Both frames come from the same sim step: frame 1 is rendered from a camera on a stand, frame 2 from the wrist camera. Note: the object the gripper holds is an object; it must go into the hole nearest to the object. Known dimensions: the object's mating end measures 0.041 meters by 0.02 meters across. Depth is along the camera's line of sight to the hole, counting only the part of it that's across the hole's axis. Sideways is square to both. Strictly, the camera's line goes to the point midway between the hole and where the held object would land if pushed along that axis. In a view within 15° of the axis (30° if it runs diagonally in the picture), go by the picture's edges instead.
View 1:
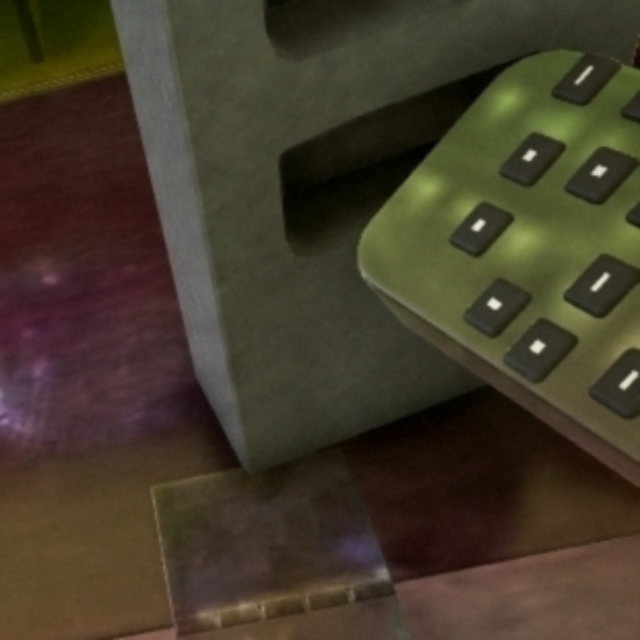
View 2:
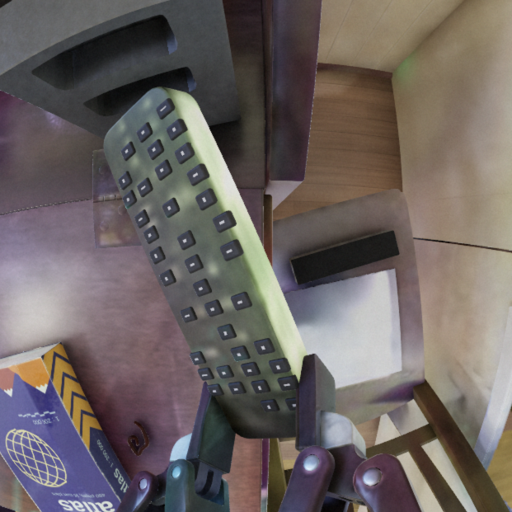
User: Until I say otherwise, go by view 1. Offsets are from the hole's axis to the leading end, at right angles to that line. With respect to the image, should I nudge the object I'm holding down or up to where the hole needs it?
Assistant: down

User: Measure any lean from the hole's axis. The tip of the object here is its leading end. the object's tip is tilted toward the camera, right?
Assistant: yes

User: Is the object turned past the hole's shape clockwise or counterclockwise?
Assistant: counterclockwise

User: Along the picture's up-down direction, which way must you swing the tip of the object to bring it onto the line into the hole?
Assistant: Upward

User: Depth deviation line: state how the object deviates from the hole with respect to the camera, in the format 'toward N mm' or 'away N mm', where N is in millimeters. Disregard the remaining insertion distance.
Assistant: toward 1.9 mm
